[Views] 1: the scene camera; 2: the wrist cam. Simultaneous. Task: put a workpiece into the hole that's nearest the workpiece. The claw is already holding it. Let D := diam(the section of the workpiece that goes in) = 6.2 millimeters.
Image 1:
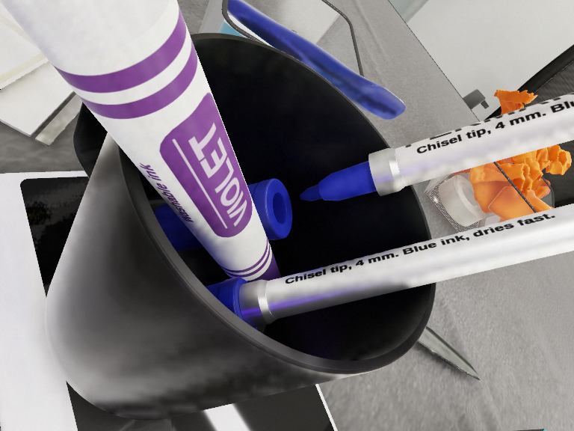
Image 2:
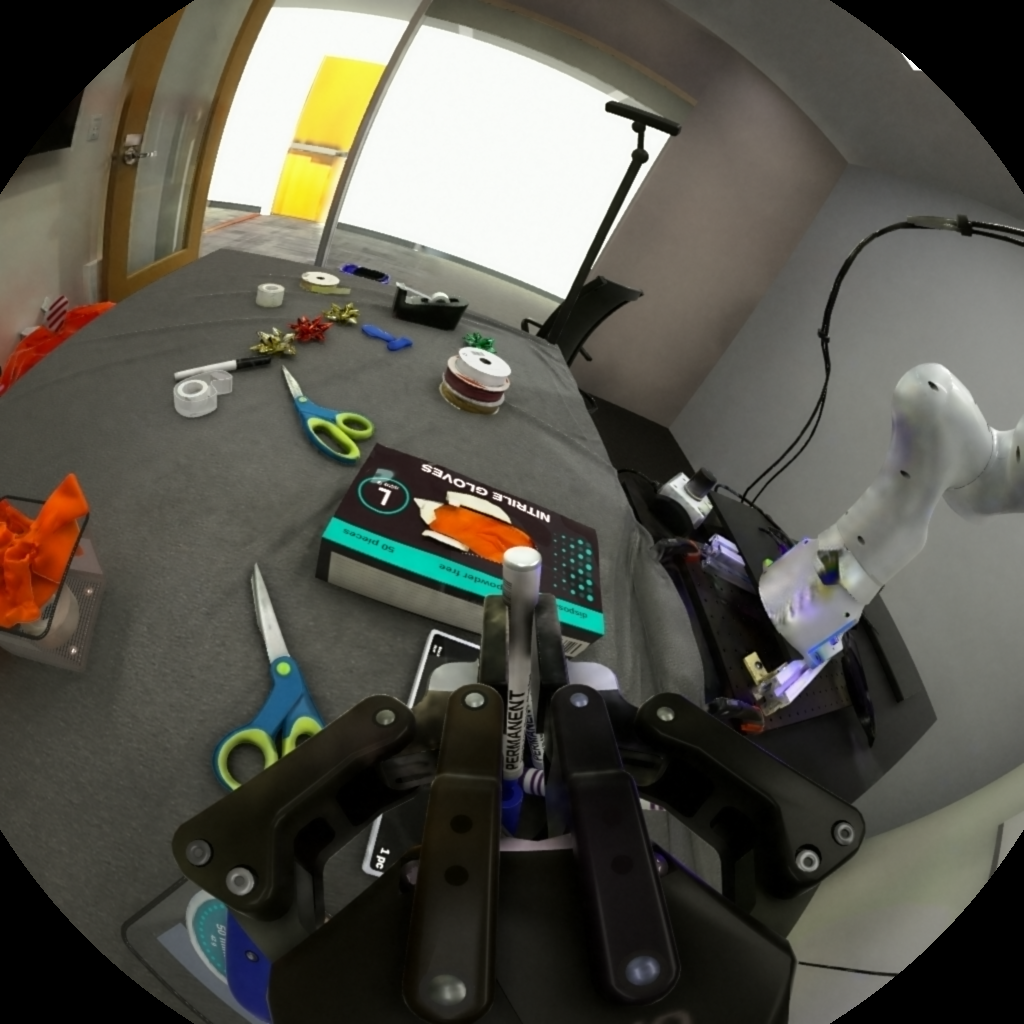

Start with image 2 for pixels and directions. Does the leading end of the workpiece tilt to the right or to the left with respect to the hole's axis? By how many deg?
1° right
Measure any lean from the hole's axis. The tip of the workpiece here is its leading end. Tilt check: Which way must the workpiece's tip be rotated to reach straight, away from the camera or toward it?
The tip must be rotated 6° toward the camera.
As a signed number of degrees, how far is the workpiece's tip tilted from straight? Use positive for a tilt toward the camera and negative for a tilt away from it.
-6°
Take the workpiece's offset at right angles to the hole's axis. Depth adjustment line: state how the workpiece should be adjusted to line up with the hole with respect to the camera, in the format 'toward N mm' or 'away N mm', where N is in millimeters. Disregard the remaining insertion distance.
away 2 mm
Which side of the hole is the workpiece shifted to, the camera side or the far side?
The camera side, 2 mm.
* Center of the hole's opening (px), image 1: (280, 208)
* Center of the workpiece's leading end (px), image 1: (300, 197)
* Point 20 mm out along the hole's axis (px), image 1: (341, 197)
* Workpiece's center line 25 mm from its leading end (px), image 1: (382, 173)
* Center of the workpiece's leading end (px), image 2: (508, 789)
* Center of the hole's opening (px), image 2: (504, 793)
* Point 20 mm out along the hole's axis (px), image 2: (505, 773)
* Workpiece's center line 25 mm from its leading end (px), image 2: (510, 767)
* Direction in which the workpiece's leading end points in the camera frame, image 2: [-0.03, 0.89, 0.45]
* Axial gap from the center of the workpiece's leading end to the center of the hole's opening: 8 mm
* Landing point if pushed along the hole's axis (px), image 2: (507, 796)
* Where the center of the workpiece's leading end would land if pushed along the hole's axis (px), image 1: (276, 201)
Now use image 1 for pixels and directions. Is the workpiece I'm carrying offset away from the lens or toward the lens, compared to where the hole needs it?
It's offset toward the lens.
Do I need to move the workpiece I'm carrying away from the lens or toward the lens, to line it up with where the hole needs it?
I need to move it away from the lens.
